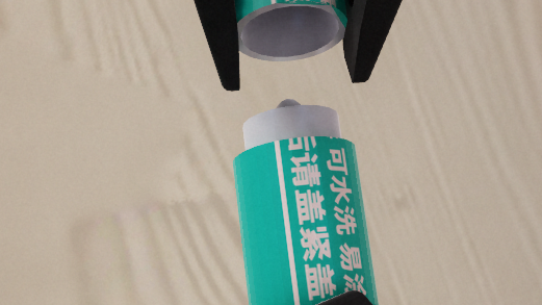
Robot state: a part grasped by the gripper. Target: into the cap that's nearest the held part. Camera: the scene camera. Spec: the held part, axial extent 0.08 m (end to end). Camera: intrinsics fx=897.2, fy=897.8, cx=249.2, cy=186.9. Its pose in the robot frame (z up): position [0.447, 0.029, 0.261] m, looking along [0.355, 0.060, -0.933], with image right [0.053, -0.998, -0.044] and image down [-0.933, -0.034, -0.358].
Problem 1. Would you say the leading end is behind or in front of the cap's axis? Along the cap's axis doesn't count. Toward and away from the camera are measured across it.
in front
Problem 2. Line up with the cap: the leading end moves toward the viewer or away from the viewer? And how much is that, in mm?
away, 1.7 mm
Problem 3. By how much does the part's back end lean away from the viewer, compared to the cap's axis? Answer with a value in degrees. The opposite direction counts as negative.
+6.3
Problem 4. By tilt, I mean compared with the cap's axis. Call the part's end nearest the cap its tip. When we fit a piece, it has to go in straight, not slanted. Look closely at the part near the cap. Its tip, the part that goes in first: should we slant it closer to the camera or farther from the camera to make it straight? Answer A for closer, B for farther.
B
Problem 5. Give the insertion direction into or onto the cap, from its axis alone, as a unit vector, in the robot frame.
[0.99, 0.14, 0.01]
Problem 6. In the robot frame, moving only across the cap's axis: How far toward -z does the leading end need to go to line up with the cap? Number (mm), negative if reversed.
+1.6
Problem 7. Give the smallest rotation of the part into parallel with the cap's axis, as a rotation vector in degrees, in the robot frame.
[-1, 6, -1]
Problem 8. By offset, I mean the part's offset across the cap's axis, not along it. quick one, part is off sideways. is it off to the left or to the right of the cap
to the left
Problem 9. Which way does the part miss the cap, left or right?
left
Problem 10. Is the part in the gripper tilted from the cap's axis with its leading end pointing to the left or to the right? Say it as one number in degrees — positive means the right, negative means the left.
-1.2
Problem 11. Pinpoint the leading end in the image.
[287, 99]
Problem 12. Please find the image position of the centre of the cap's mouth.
[290, 32]
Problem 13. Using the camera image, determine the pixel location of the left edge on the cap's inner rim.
[240, 38]
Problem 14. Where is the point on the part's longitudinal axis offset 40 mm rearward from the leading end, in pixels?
[312, 291]
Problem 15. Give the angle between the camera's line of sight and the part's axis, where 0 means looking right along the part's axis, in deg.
70.8 degrees
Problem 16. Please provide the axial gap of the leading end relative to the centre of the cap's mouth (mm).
16.6 mm
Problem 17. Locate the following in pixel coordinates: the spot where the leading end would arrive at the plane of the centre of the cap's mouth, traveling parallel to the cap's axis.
[279, 29]
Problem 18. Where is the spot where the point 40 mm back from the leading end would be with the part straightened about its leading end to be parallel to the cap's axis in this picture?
[308, 288]
